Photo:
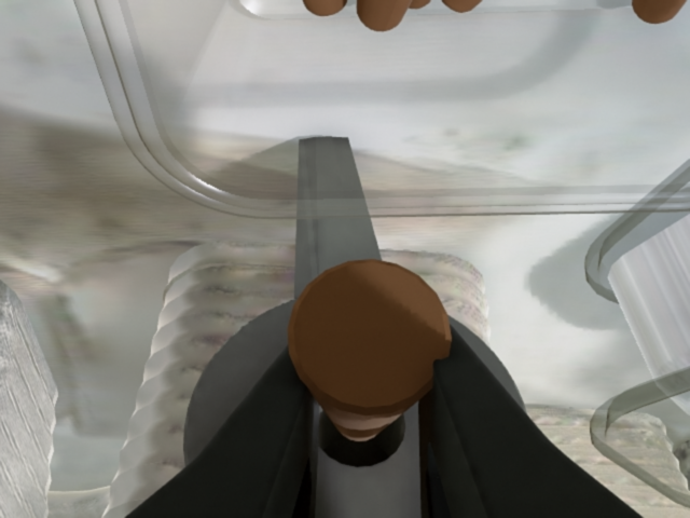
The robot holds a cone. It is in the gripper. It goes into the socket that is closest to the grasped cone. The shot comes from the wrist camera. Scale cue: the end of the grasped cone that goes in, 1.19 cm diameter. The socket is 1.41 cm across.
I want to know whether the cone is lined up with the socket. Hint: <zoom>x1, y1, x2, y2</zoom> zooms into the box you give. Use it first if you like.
<zoom>160, 158, 520, 518</zoom>
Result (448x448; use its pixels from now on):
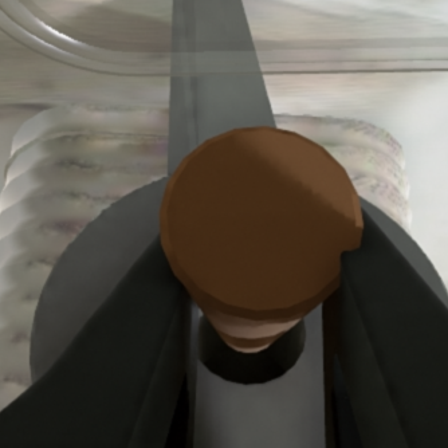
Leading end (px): (248, 322)
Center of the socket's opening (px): (247, 330)
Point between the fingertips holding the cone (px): (260, 259)
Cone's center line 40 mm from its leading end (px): (261, 216)
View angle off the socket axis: 29°
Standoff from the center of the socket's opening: 1 mm
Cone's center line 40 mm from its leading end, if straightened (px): (268, 102)
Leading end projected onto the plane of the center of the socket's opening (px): (247, 325)
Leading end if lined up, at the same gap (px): (248, 327)

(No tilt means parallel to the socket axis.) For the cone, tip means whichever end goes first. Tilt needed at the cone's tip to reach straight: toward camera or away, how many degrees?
Toward, 17°

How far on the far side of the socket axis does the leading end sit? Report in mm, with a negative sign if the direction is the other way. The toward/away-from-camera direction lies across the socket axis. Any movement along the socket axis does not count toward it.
1

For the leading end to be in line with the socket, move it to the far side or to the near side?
Near side
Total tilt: 17°
